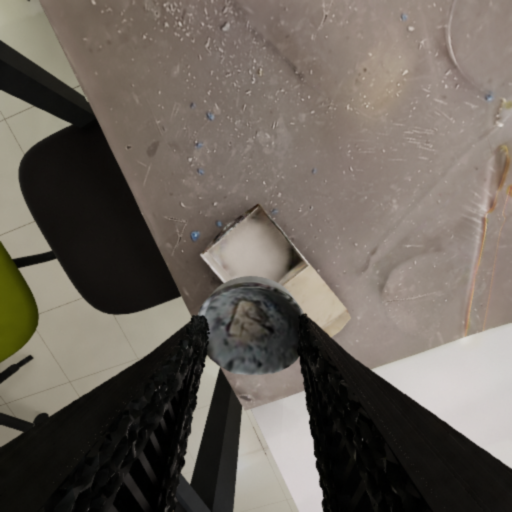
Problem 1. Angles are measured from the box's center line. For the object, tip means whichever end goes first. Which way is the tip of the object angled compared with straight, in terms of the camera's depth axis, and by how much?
Toward the camera, 4°
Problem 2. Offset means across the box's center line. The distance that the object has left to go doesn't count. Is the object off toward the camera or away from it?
away
